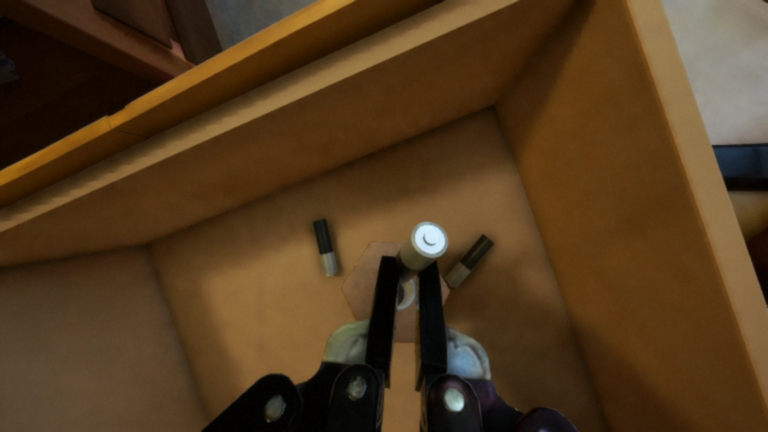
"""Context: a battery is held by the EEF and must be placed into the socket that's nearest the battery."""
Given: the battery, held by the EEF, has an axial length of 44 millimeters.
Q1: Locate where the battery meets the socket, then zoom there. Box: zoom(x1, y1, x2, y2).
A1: zoom(350, 220, 450, 320)
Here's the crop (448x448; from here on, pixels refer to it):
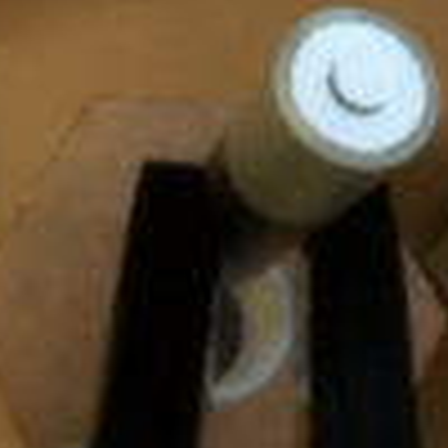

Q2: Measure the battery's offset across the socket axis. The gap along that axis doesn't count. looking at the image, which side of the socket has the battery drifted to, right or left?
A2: left

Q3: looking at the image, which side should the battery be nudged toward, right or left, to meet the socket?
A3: right

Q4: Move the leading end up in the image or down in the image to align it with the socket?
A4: down

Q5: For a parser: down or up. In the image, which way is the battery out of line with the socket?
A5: up

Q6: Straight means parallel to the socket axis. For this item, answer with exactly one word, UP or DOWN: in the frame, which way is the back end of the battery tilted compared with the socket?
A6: UP

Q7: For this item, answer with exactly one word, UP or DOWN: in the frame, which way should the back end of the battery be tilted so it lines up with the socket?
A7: DOWN

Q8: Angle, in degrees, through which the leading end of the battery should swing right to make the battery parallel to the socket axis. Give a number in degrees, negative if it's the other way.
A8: 1.4

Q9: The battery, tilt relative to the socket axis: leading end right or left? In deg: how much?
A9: left, 1.4°

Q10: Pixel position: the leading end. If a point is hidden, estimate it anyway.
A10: [225, 230]

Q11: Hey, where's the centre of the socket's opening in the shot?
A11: [208, 309]

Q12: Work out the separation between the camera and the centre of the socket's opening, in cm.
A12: 13.0 cm

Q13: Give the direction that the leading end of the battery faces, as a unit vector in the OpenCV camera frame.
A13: [-0.14, 0.40, 0.91]

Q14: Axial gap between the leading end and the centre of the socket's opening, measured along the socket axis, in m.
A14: Unclear when looking along the axis: about 0.0140 to 0.0280 m. A look from the side would settle it.

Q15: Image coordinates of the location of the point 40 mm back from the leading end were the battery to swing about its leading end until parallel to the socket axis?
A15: [335, 129]

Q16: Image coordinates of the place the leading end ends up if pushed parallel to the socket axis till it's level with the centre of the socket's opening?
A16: [197, 255]
